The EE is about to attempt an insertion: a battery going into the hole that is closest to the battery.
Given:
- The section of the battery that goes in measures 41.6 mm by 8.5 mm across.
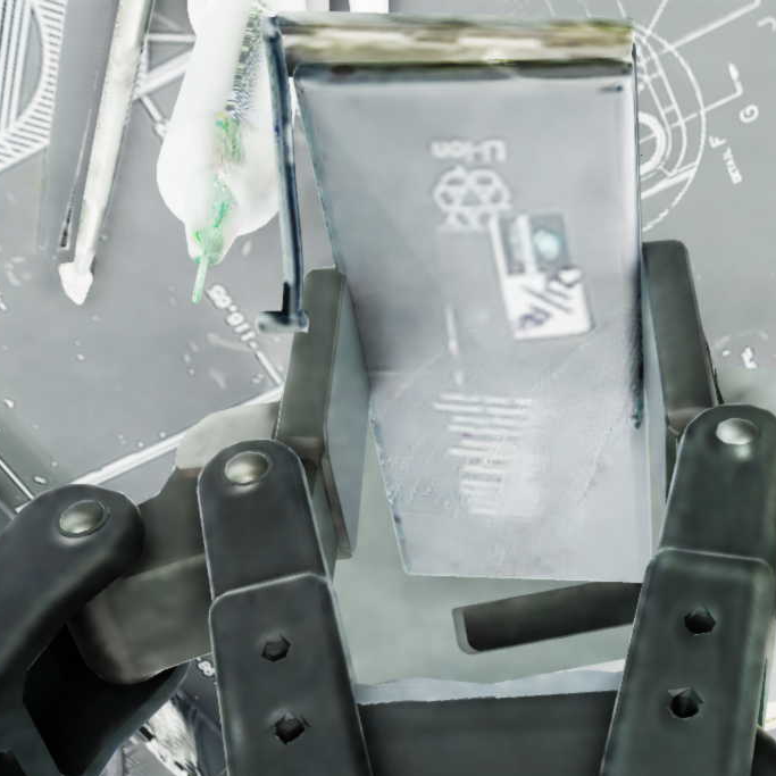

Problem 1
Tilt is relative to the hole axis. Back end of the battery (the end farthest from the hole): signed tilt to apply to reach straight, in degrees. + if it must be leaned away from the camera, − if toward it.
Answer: 8°

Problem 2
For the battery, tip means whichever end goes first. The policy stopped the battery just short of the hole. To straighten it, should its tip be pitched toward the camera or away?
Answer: Its tip should be pitched toward the camera.

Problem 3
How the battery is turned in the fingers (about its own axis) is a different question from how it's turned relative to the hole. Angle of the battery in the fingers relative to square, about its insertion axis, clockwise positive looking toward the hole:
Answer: +6°

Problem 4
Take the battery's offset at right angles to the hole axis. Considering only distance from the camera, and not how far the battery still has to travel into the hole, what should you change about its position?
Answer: Move it farther from the camera

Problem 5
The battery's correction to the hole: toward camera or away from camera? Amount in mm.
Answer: Away from camera, 10.7 mm.

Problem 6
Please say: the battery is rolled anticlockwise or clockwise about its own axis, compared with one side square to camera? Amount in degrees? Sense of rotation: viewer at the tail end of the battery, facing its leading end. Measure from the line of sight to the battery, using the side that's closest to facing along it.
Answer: 10 deg clockwise

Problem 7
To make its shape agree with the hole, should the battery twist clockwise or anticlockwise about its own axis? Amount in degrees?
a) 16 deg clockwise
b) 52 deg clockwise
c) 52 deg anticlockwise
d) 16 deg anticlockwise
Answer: d

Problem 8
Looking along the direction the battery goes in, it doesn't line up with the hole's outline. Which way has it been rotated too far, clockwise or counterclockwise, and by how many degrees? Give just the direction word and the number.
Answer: clockwise 16
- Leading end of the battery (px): (528, 565)
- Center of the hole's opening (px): (586, 608)
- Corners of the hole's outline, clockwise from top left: (461, 608), (696, 564), (714, 607), (470, 653)
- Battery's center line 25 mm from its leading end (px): (515, 461)
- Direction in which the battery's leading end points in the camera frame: [0.10, 0.72, 0.69]
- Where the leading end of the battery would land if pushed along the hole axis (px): (539, 654)
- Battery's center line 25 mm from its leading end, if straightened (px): (512, 446)
